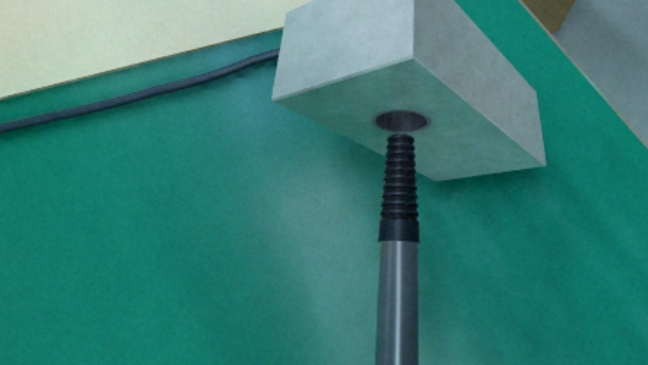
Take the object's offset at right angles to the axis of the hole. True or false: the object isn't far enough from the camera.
True

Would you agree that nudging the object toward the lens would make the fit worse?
Yes

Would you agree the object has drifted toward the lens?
Yes

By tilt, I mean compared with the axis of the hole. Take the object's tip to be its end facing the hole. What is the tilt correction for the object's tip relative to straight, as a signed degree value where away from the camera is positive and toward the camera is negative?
+4°
